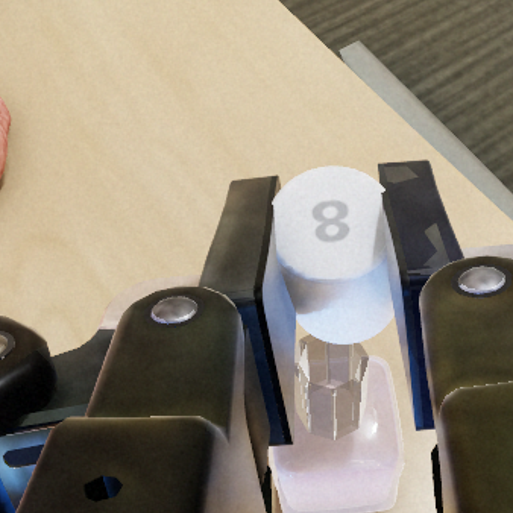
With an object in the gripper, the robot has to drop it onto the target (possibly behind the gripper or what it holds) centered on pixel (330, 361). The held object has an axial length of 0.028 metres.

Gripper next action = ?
Swing the object's rear end 4° right and 9° to the far side, pivoting on its lower end. Move the object 2.6 mm left and 5.0 mm to the near side. Then push it straight on.
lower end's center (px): (344,292)
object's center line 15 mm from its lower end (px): (337,257)
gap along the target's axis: 16.3 mm
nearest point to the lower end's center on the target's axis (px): (328,319)
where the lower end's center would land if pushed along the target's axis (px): (344,335)
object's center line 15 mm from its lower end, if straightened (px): (344,242)
